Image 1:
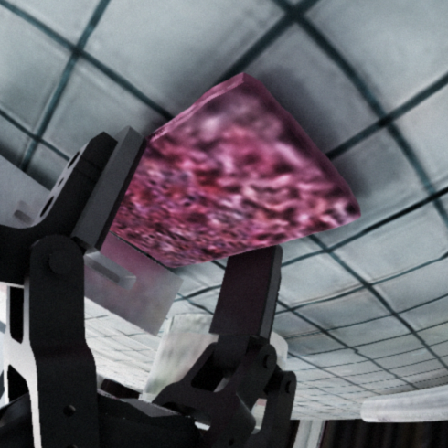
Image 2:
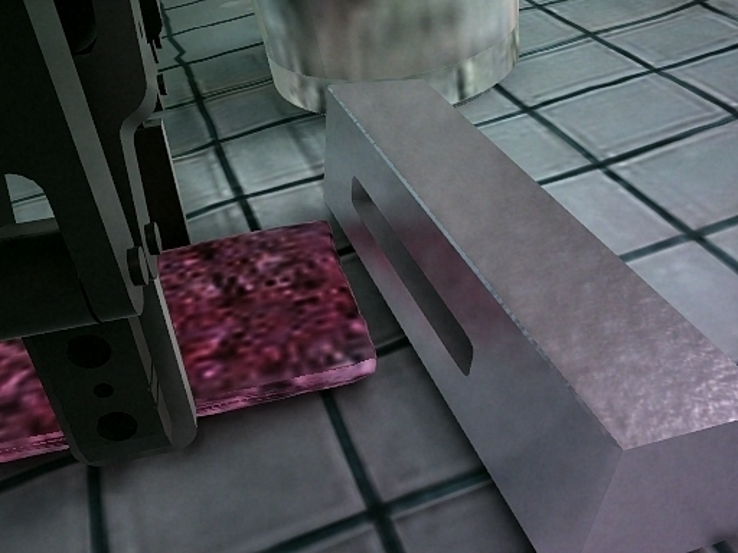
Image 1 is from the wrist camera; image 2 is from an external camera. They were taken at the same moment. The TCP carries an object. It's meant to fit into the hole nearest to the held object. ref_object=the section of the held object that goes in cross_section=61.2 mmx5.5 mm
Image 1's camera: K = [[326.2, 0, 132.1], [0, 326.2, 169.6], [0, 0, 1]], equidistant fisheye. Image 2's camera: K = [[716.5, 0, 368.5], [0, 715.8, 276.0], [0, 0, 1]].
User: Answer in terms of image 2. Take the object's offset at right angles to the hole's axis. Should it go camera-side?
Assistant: Yes.
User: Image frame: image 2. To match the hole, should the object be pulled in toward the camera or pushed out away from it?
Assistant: Pulled in
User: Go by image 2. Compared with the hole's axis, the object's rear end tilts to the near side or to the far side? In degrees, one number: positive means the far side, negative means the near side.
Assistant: 12
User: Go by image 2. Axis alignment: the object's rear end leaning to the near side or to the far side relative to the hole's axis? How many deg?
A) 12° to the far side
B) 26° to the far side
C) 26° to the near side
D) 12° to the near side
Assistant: A
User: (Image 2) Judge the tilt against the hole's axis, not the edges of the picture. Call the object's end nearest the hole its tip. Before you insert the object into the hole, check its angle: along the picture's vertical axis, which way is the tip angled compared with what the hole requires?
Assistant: Up
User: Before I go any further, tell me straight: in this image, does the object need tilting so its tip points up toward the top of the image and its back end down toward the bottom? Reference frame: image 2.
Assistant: No
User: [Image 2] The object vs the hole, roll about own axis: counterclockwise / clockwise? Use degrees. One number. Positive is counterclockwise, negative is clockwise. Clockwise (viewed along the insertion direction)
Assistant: 4
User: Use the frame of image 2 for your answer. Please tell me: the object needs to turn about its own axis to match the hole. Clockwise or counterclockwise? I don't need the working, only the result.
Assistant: clockwise
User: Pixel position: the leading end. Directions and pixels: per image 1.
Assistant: (123, 235)
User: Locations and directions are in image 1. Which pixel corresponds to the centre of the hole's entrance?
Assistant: (75, 247)
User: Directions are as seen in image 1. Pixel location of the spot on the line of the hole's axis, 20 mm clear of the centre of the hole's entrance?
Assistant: (87, 243)
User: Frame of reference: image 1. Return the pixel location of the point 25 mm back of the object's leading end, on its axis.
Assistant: (157, 222)
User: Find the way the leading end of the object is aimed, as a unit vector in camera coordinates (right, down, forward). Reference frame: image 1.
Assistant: [-0.55, 0.35, 0.76]
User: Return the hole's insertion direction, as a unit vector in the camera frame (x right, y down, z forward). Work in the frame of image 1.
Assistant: [-0.39, 0.31, 0.87]
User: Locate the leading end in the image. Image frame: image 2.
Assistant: (351, 284)
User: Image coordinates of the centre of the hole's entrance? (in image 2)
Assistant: (401, 261)
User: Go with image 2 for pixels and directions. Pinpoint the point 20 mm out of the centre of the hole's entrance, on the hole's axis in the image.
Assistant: (307, 275)
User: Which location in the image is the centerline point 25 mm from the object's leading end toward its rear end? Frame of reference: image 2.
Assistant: (244, 306)
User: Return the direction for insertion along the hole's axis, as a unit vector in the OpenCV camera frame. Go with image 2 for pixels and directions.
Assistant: [0.94, -0.15, 0.31]
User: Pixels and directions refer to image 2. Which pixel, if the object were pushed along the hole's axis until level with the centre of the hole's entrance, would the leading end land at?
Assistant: (371, 281)
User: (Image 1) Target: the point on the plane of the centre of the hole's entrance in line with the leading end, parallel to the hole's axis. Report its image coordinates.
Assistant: (119, 236)
